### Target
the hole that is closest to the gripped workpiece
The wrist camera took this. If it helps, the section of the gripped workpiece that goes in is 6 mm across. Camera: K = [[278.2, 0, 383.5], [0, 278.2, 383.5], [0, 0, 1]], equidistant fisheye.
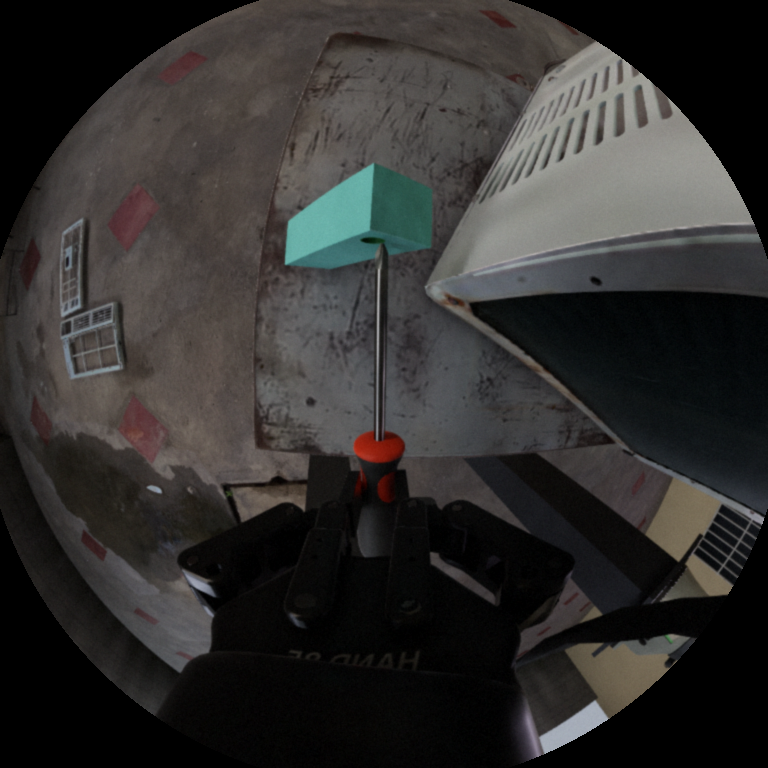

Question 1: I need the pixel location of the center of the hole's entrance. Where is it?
(372, 240)

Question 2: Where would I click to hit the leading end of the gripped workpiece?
(382, 243)

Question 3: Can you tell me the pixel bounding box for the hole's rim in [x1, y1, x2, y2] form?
[361, 237, 384, 243]

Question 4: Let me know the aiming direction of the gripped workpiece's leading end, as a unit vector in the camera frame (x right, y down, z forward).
[0.02, -0.94, -0.35]

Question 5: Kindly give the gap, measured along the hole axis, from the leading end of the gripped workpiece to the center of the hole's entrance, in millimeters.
1

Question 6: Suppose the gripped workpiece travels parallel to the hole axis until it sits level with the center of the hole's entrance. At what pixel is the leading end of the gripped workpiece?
(382, 241)

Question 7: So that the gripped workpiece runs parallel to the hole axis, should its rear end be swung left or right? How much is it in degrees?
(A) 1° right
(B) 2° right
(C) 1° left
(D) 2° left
D

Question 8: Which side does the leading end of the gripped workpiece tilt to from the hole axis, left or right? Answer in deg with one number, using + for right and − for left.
-2

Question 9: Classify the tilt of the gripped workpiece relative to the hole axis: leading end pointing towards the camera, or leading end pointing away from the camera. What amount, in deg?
6° towards

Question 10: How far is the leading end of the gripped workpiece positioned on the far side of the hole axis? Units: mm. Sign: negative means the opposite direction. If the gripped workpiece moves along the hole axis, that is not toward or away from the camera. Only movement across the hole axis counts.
0
